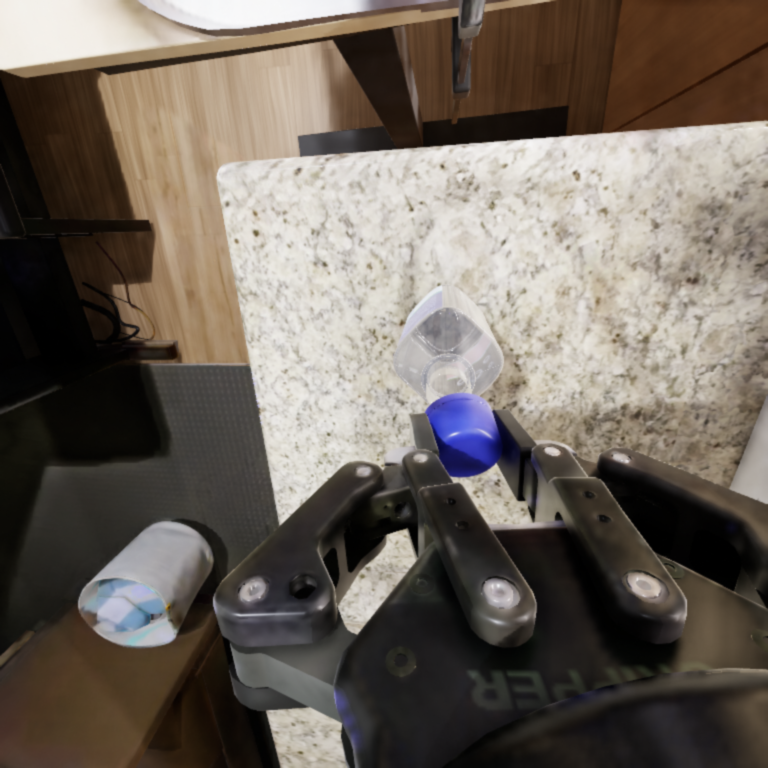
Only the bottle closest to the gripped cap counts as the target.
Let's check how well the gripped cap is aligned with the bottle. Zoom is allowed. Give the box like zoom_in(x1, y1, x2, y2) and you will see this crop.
zoom_in(350, 310, 540, 500)
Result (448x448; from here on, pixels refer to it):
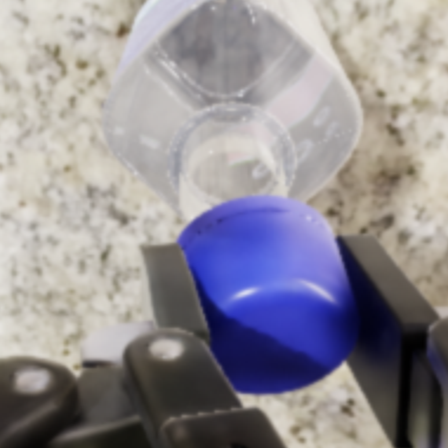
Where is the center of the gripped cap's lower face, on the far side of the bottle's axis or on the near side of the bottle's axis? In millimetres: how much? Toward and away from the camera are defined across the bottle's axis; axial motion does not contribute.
near side, 6.4 mm
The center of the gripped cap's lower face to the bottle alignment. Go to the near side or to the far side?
far side
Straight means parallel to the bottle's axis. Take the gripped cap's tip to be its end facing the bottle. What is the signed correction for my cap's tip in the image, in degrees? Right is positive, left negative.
7°
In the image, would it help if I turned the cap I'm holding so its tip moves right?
Yes
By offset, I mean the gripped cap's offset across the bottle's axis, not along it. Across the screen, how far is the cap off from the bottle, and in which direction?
3.2 mm to the right
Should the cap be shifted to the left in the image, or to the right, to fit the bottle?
It should be shifted to the left.
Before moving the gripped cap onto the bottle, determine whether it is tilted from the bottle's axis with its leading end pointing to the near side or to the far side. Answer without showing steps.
near side
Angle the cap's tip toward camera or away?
away
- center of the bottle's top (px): [232, 196]
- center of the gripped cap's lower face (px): [251, 255]
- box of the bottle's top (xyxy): [178, 145, 287, 244]
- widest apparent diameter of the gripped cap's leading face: 166 px
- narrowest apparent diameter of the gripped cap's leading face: 114 px
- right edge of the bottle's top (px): [287, 193]
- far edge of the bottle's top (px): [235, 245]
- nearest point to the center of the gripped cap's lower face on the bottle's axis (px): [236, 286]
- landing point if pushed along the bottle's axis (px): [244, 170]
